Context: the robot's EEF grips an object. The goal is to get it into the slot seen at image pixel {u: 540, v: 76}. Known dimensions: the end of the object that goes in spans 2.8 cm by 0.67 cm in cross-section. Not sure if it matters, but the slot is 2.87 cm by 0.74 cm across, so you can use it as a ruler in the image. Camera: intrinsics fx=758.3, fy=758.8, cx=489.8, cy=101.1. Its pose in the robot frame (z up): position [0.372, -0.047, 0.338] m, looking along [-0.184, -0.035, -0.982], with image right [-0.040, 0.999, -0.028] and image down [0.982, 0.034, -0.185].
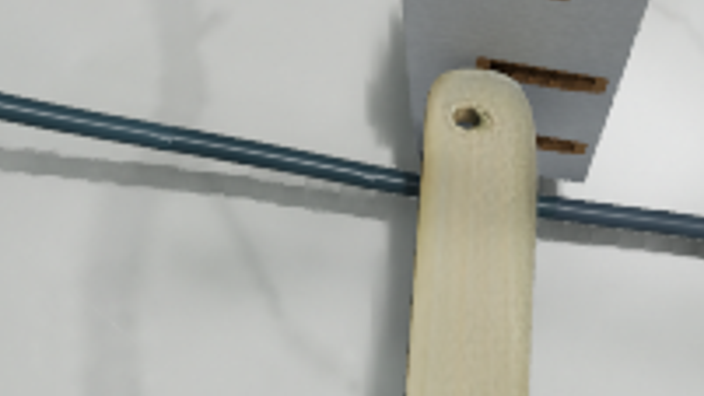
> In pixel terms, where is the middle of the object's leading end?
(479, 75)
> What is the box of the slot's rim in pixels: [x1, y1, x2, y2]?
[488, 61, 594, 90]
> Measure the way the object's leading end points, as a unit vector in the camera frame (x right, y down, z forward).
[0.00, -0.74, 0.67]
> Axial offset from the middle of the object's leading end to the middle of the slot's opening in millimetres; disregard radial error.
2 mm
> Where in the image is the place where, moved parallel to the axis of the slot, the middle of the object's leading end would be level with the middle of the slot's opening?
(480, 69)
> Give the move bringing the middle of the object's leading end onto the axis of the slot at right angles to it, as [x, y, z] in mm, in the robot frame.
[1.8, 16.3, 0.9]
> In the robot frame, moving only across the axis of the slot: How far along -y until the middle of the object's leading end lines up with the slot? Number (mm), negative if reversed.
-16
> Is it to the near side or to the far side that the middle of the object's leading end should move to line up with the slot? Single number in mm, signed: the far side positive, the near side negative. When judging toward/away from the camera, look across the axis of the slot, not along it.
-2
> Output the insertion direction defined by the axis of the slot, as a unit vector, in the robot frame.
[-0.93, 0.12, -0.36]
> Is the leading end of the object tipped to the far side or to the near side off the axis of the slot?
far side
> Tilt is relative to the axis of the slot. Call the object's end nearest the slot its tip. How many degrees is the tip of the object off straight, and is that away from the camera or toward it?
11.5°, away from the camera
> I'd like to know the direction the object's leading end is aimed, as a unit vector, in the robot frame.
[-0.85, -0.05, -0.52]
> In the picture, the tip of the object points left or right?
left
